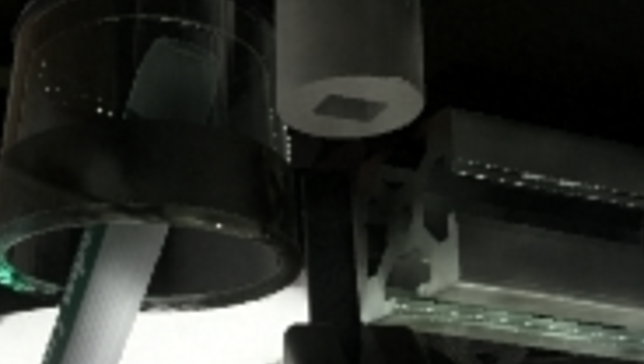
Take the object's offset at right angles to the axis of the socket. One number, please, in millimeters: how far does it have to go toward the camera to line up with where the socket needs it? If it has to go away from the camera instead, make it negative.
-3.9 mm
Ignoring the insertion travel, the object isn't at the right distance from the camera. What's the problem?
It's too close to the camera.
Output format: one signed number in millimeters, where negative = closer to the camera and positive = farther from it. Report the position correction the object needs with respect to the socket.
3.9
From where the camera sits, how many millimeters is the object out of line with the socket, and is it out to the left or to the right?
4.3 mm, to the left
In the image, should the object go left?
No
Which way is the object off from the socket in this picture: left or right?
left
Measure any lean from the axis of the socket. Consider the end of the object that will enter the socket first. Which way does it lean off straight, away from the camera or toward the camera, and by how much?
Away from the camera, 13°
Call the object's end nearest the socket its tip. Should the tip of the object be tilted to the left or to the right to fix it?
The tip should be tilted to the right.
